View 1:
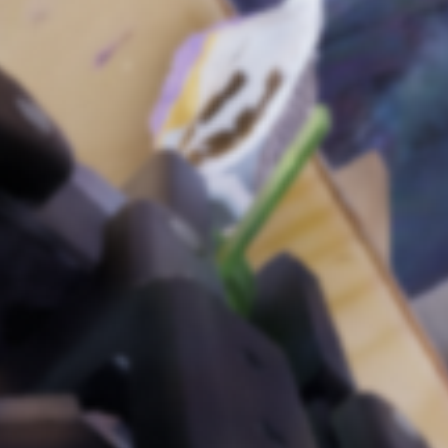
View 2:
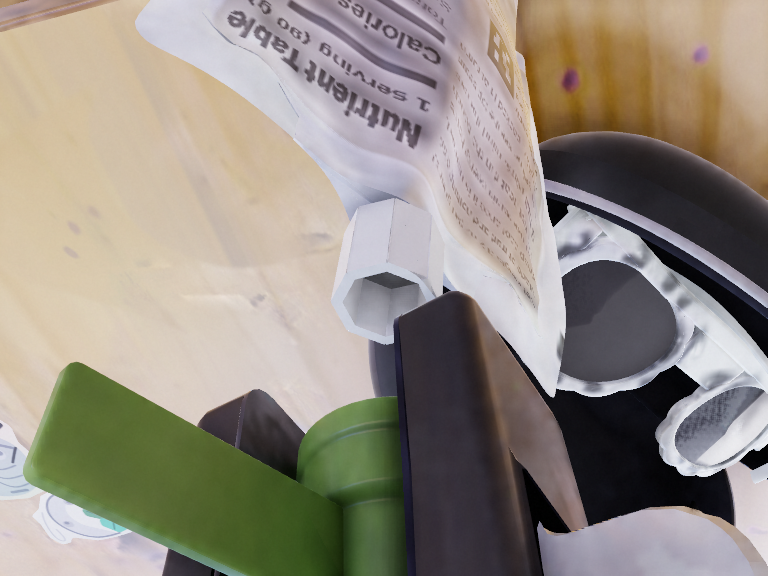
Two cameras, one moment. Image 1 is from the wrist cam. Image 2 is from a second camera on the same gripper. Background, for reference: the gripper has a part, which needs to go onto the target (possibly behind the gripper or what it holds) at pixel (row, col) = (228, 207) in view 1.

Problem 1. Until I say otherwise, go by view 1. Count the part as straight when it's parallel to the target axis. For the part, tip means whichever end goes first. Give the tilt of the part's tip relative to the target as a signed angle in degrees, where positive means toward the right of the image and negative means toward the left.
-2°
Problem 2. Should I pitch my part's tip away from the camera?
Yes.
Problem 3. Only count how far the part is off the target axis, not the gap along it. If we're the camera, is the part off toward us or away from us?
away from us
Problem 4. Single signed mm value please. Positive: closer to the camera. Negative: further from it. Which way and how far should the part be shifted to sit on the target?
2.6
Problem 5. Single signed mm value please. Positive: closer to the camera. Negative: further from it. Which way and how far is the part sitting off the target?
-2.6
